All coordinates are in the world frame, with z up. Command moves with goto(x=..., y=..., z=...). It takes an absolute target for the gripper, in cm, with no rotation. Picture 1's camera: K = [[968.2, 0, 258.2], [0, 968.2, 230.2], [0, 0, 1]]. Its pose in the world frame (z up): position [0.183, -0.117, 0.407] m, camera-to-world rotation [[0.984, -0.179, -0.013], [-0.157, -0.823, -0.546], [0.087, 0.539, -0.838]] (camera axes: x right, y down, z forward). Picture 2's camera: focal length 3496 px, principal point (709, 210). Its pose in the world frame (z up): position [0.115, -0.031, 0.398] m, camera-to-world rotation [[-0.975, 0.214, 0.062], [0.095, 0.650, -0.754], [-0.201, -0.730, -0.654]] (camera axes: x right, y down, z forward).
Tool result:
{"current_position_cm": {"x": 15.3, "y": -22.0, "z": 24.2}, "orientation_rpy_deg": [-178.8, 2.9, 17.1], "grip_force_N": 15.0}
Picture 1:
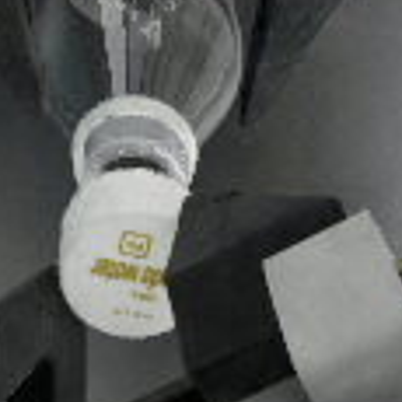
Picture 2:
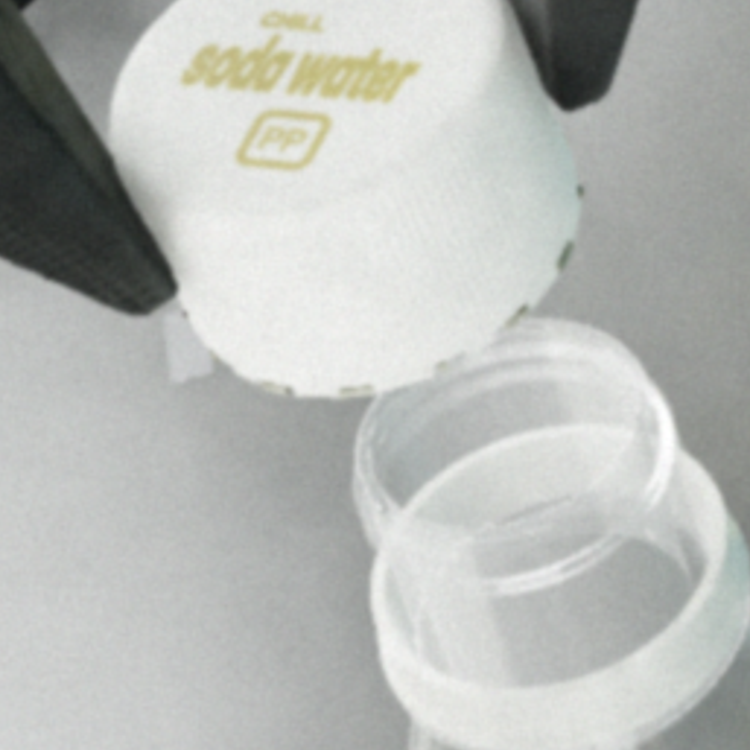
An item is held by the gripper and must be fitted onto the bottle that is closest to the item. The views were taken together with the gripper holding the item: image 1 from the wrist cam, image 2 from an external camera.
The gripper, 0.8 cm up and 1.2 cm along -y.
goto(x=15.3, y=-23.2, z=25.0)

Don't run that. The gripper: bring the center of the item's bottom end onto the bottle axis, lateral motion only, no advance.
goto(x=15.0, y=-22.7, z=24.2)
